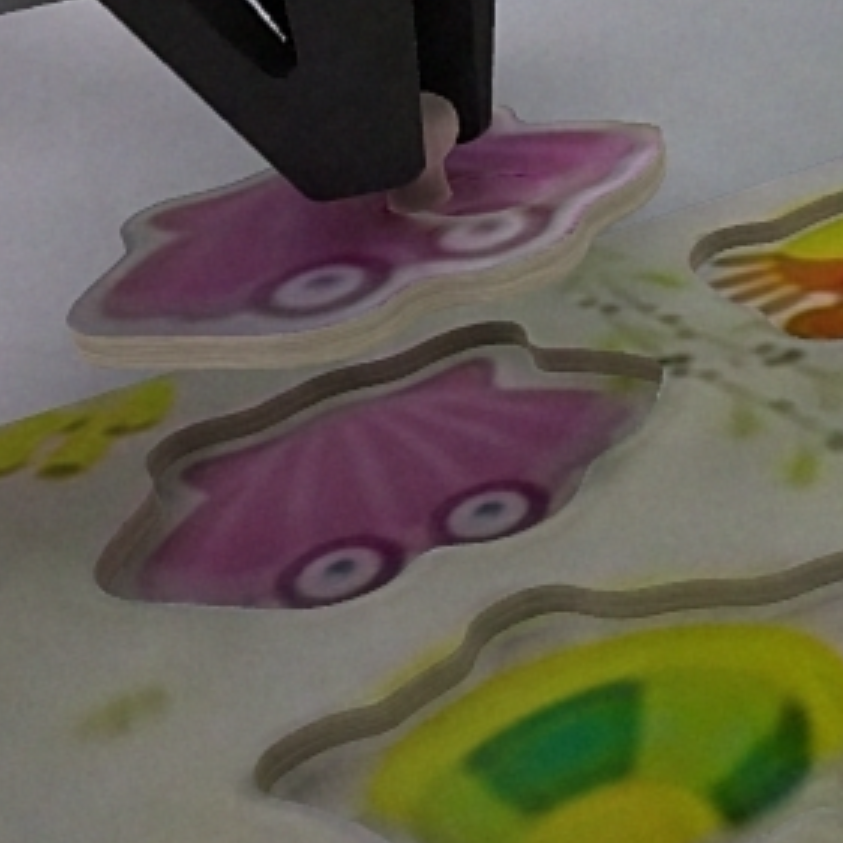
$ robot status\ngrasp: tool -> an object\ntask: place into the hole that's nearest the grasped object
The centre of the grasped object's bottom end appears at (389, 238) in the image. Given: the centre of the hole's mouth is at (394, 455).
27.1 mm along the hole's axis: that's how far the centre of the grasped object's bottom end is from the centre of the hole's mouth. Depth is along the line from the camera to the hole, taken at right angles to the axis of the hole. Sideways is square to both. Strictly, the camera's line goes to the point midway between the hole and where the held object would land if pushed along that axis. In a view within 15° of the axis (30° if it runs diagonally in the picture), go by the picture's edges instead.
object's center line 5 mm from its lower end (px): (378, 197)
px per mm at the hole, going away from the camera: 4.0
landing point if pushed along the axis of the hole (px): (447, 443)

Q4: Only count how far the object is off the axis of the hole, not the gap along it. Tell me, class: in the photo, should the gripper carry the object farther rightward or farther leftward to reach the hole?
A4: It should carry it farther leftward.

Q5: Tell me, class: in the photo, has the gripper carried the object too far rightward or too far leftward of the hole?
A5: It has carried it too far rightward.

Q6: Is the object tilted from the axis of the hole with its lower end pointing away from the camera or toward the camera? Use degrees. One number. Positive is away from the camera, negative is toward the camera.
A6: 0.1
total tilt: 0.2 deg
